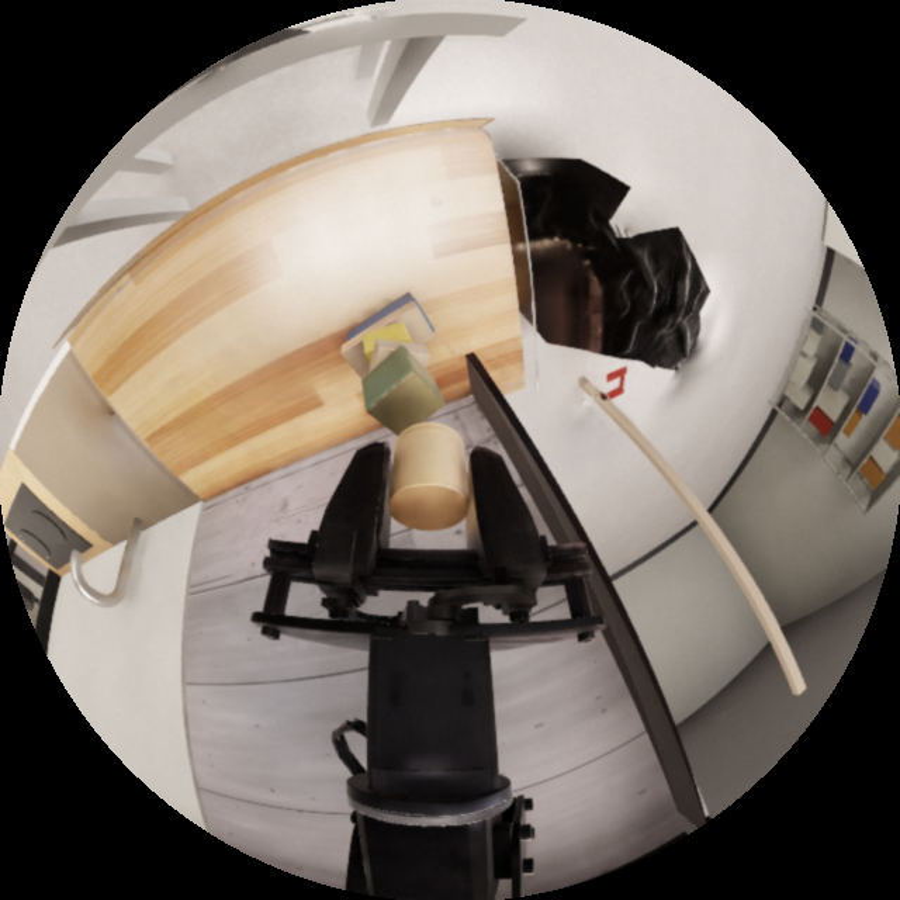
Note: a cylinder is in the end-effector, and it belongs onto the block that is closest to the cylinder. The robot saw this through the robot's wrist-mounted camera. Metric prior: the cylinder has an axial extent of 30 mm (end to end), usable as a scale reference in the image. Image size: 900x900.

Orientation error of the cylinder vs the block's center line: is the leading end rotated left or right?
Right
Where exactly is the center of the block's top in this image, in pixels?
[407, 407]
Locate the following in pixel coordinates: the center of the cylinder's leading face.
[429, 448]
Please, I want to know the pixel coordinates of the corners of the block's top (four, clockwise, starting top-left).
[364, 411], [413, 369], [447, 404], [401, 440]
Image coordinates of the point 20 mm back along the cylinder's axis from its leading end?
[429, 486]
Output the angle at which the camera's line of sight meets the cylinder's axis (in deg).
44.1
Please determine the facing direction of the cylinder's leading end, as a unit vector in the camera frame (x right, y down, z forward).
[-0.03, -0.70, 0.71]
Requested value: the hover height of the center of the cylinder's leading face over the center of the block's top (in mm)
31
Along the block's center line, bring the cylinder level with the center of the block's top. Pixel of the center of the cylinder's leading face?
[413, 405]
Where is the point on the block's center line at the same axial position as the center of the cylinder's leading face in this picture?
[421, 450]
